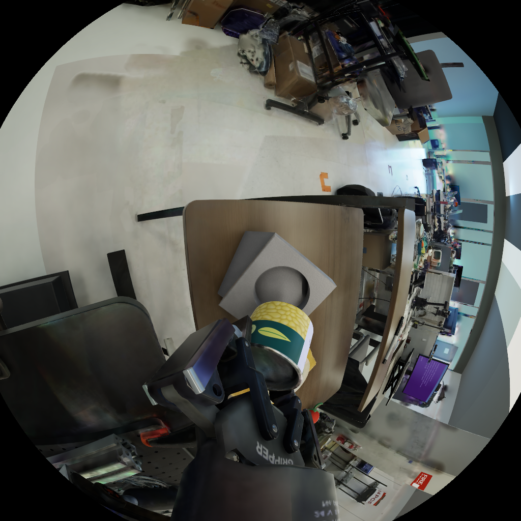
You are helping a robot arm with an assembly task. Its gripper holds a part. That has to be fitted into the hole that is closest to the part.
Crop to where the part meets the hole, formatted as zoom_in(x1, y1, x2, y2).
zoom_in(160, 200, 340, 380)
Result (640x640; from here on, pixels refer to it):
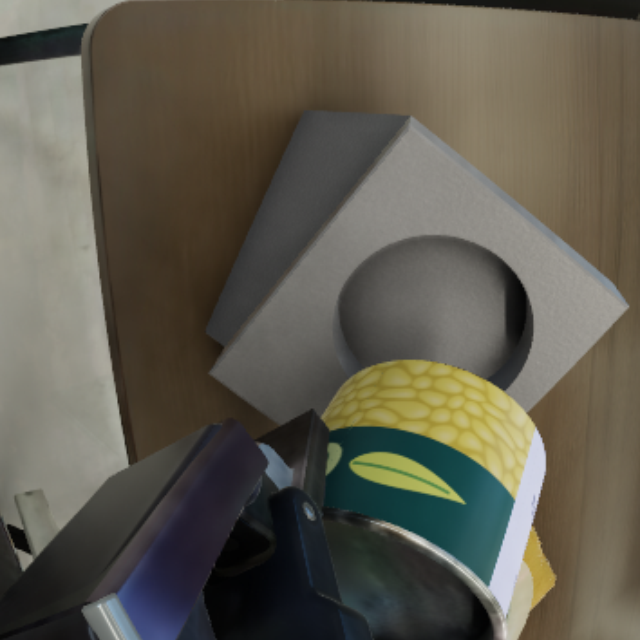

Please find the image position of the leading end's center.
[434, 449]

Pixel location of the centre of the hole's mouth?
[433, 332]

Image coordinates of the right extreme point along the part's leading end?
[545, 468]

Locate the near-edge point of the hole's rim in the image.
[431, 234]

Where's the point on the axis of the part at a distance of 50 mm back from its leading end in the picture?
[371, 588]

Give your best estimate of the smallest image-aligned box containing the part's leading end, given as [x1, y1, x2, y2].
[329, 358, 545, 523]

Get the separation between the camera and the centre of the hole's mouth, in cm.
22.6 cm

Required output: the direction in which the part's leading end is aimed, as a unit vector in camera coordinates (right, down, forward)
[0.36, -0.42, 0.83]

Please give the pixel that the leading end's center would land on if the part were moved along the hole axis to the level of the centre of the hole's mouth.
[433, 387]

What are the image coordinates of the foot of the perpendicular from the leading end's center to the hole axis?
[433, 388]

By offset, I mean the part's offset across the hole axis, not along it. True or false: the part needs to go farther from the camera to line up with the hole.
False

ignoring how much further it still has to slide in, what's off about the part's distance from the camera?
it's too far

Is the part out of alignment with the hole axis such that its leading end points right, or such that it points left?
Right

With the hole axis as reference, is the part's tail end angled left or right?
Left

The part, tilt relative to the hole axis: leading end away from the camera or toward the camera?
Toward

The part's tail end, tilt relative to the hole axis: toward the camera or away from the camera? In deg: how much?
Away, 11 deg

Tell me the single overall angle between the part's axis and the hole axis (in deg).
20 deg
